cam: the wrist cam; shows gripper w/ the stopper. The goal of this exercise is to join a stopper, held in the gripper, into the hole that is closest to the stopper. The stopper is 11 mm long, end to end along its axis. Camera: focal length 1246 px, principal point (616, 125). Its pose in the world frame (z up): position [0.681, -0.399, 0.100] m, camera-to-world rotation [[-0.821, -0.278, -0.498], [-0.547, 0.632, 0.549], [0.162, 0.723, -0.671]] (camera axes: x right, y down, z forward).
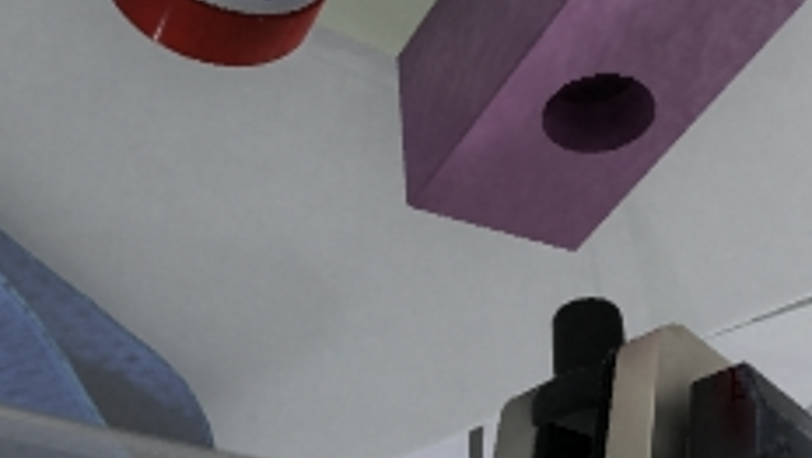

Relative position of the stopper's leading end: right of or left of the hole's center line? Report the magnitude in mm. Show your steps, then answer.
Leading end at (585, 311), hole at (598, 115)
Gap along the axis ≈ 19.9 mm
Pushed straight in, it lands at (556, 143)
Its miss has a component of 47.2 px left
Scale that way ≈ 10.36 px/mm
Offset = 47.2 / 10.36 = 4.6 mm
=> 4.6 mm left
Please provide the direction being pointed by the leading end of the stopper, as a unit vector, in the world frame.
[-0.01, -0.10, -0.99]
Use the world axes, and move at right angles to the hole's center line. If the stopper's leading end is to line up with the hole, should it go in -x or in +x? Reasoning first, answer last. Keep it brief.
Move right ≈ 4.6 mm, along [-0.77, -0.64, 0.00]
Move away from the camera ≈ -2.7 mm, along [-0.64, 0.77, 0.00]
x: 4.6 × -0.77 + -2.7 × -0.64 = -1.8 mm
=> -x
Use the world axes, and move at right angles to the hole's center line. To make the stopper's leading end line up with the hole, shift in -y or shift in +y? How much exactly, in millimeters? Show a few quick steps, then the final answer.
Move right ≈ 4.6 mm, along [-0.77, -0.64, 0.00]
Move away from the camera ≈ -2.7 mm, along [-0.64, 0.77, 0.00]
y: 4.6 × -0.64 + -2.7 × 0.77 = -5.0 mm
=> 5.0 mm -y
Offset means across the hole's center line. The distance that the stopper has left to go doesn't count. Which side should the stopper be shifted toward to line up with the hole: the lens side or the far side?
the lens side
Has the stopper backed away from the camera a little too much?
Yes
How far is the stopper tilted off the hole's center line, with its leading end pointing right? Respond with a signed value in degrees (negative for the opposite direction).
4
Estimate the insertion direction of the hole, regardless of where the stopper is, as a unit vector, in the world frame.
[0.00, 0.00, -1.00]
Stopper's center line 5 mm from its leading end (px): (591, 363)
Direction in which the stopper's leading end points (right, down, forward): [-0.10, -0.78, 0.61]
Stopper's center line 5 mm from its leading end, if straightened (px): (594, 360)
